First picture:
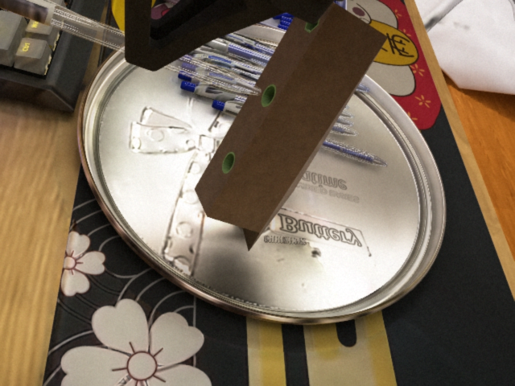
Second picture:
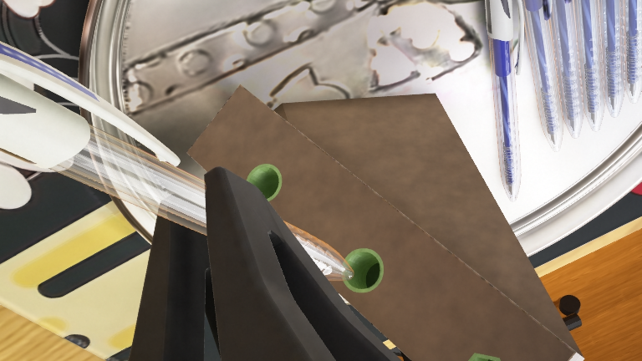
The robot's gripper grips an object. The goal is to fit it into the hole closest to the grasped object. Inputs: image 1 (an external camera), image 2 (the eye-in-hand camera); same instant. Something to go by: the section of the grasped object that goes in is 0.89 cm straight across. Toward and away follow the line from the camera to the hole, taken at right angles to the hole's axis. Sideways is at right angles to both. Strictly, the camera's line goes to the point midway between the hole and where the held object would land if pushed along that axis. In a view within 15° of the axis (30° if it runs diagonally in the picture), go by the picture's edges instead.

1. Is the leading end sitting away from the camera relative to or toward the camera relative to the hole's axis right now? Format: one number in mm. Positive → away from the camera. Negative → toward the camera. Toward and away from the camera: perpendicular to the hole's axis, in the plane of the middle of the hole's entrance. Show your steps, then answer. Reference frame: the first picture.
The first picture: leading end at (259,92), hole at (268,95)
The second picture: leading end at (347,273), hole at (362,270)
Let g be the gap along the axis, d the offset away from the first picture's camera, and s the offset downward in the first picture
s ≈ 0.4 mm
In the first picture it looks 4.8 mm out along the axis: 0.87 g + 0.49 d = 4.8
In the second picture it looks 2.4 mm across the axis (down is positive): -1.0 d - 0.07 s = 2.4
Solving: g = 6.9 mm, d = -2.4 mm
Answer: -2.4
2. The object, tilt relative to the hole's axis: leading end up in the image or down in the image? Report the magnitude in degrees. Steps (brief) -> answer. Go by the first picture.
Leading end at (259,92)
50 mm back along its center line: (166,58)
If it were straight, that would be at (170,49)
The difference has a component of 8.9 px down in the image
At about 2.26 px/mm, that's 8.9 / 2.26 = 3.9 mm
Its back end leans asin(3.9 / 50) = 4° that way, so its leading end points up in the image
Answer: up, 4 deg
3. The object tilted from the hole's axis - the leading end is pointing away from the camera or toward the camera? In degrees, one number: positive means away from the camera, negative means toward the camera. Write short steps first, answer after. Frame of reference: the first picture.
Leading end at (259,92)
50 mm back along its center line: (166,58)
If it were straight, that would be at (170,49)
The difference has a component of 0.3 px away from the camera
At about 0.73 px/mm, that's 0.3 / 0.73 = 0.4 mm
Its back end leans asin(0.4 / 50) = 0° that way
Answer: 0
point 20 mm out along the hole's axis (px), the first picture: (236,80)
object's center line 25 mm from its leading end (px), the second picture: (303,253)
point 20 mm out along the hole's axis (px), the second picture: (334,257)
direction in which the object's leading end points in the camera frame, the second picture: [0.44, 0.30, 0.84]
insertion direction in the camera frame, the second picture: [0.39, 0.27, 0.88]
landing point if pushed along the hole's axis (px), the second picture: (356,277)
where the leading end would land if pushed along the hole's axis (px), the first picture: (270,97)
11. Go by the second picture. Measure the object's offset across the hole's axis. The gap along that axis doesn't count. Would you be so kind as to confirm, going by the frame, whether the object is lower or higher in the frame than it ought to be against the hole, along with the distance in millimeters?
Lower, 2.4 mm
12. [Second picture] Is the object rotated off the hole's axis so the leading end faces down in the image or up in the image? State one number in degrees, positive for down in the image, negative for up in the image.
1
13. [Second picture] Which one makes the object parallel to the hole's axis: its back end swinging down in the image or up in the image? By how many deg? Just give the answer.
down, 1 deg
